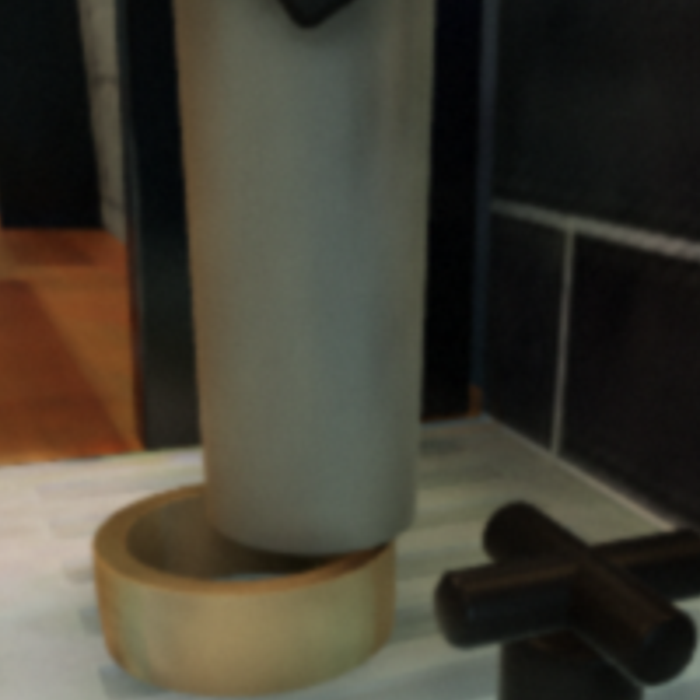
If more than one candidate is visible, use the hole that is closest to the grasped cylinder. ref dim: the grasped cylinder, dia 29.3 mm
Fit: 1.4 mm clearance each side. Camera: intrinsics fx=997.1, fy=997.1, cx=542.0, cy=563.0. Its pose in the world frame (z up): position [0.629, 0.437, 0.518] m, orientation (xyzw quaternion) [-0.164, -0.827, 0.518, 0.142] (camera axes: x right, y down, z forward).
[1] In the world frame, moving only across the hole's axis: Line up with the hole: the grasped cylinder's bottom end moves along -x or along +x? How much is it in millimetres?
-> 9.3 mm +x
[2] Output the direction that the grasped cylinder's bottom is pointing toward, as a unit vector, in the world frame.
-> [0.01, -0.03, -1.00]
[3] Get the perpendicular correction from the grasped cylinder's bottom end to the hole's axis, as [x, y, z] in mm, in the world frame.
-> [9.3, 0.4, 0.0]
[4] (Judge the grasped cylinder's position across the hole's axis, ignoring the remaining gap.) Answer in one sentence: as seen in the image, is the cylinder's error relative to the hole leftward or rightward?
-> Its error is rightward.
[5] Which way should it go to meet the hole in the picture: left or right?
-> Left
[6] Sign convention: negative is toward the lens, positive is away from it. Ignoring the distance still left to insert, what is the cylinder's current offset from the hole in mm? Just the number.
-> 2.1
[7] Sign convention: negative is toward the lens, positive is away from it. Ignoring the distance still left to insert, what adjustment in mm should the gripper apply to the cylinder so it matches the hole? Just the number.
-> -2.1
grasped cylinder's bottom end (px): (314, 512)
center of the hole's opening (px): (249, 529)
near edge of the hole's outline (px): (247, 580)
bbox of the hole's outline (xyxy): [125, 487, 365, 580]
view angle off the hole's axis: 67°
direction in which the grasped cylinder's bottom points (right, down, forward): [-0.09, 0.89, 0.44]
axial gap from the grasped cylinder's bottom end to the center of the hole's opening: 1.4 mm
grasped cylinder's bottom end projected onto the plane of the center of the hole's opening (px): (314, 520)
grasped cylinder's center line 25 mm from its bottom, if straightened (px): (308, 338)
